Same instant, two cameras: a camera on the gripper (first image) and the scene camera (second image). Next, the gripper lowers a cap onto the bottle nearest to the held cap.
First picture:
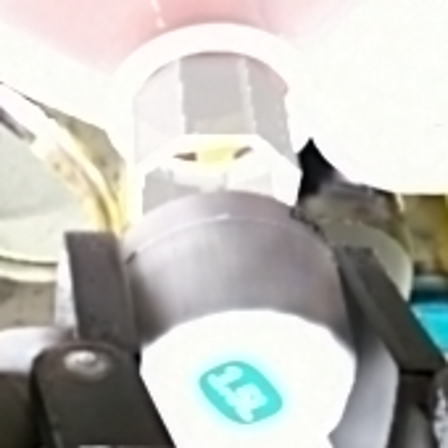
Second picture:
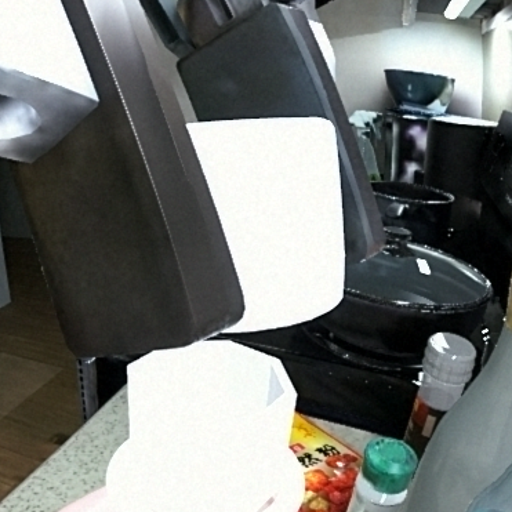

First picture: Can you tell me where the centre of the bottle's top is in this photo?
(211, 195)

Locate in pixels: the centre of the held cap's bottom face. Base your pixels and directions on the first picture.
(219, 274)

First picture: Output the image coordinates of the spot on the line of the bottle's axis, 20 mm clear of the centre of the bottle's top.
(222, 298)

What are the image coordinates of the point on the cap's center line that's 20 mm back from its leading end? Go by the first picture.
(238, 380)

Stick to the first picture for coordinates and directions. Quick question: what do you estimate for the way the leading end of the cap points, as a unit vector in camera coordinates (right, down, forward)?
[0.07, -0.65, 0.76]

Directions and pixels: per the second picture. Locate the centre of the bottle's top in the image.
(209, 379)

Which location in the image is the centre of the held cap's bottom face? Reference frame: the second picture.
(224, 291)

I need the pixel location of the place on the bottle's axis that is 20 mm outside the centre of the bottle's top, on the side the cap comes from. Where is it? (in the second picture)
(212, 246)

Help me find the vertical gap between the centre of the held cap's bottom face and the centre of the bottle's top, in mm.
14.0 mm

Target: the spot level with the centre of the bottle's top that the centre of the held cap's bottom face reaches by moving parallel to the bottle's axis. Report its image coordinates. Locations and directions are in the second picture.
(220, 383)

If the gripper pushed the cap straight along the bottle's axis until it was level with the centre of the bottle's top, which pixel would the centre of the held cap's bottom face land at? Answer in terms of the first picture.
(212, 204)

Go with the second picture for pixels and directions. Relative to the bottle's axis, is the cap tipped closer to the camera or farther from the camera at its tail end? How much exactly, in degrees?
Farther, 5 degrees

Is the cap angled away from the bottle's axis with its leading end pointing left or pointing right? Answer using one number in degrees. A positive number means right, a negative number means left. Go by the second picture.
3

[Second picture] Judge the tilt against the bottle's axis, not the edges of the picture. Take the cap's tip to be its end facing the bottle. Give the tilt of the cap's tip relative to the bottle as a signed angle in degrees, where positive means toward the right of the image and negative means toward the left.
+3°

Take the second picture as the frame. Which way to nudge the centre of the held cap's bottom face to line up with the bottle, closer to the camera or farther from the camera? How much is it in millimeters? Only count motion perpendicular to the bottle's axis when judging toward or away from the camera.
Farther, 0.8 mm

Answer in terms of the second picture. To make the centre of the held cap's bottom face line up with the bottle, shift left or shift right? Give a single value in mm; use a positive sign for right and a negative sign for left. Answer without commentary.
-1.6
